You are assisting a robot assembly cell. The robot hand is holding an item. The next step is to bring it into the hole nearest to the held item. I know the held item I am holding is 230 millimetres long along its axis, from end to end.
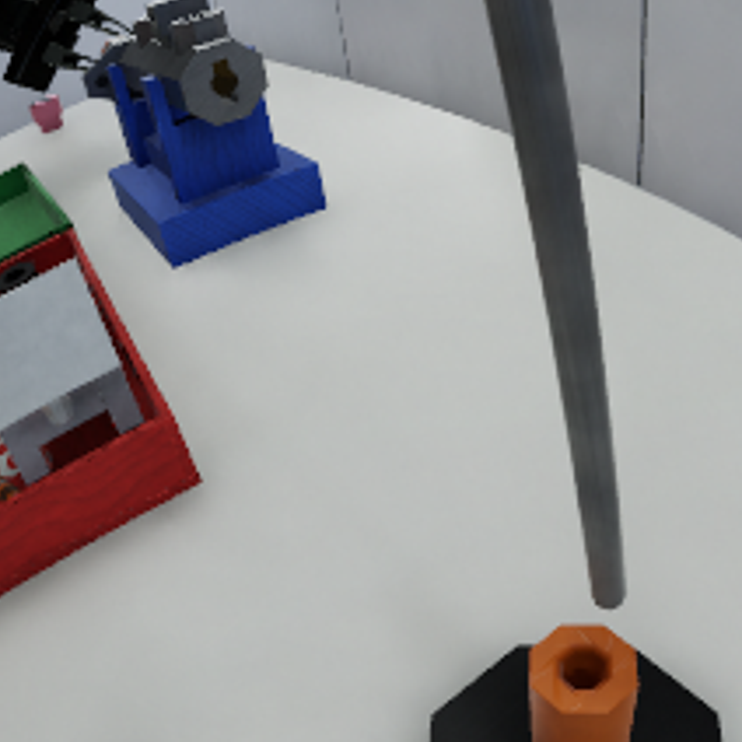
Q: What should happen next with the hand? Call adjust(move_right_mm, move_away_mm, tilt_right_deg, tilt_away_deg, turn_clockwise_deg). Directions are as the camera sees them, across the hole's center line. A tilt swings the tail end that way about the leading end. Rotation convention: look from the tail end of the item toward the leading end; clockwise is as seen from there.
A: adjust(-3.9, -6.6, 7, 3, 0)
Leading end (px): [609, 600]
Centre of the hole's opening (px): [583, 666]
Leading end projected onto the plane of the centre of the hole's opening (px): [606, 639]
